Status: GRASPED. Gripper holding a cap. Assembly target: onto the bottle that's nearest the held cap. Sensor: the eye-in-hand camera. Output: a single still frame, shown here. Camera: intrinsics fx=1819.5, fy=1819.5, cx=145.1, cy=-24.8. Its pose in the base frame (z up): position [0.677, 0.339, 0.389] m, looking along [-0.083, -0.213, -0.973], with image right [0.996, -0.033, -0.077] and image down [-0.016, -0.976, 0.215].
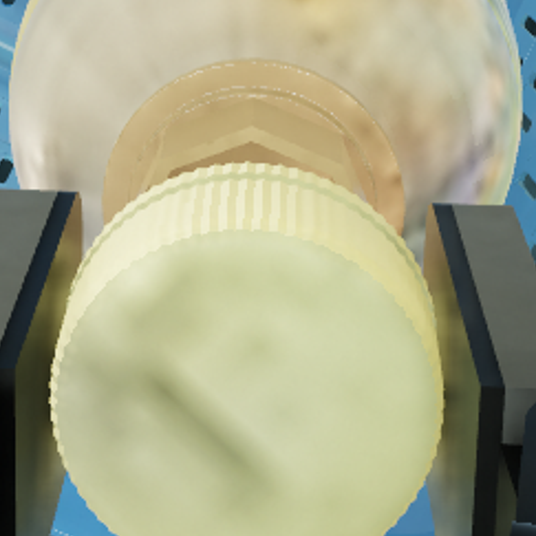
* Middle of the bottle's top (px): [248, 249]
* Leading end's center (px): [249, 339]
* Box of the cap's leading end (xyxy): [65, 161, 436, 509]
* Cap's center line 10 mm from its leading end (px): [248, 390]
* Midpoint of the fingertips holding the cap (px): [248, 334]
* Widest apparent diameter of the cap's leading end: 372 px
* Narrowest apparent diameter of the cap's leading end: 346 px
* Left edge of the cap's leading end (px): [64, 326]
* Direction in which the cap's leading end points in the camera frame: [0.07, -0.20, 0.98]

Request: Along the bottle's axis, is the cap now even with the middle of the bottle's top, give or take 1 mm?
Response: No
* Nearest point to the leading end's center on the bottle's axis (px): [240, 382]
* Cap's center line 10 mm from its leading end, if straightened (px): [246, 392]

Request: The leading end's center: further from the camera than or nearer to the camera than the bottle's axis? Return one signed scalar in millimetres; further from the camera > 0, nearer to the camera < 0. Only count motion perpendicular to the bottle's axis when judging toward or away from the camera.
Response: -3.9

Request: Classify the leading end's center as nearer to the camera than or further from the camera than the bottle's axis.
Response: Nearer

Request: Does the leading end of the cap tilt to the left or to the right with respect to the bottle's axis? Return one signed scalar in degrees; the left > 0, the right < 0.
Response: 1

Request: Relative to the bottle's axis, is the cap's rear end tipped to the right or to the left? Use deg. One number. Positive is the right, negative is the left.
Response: 1

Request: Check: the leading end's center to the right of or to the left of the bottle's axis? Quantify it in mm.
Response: Right, 0.5 mm

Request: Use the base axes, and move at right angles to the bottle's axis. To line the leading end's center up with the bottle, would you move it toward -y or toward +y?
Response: -y

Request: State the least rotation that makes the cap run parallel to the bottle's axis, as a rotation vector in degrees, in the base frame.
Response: [1, -1, 0]

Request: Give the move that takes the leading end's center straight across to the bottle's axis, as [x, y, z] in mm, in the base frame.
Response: [-0.8, -3.8, 0.0]

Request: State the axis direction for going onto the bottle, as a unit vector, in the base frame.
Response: [0.00, 0.00, -1.00]
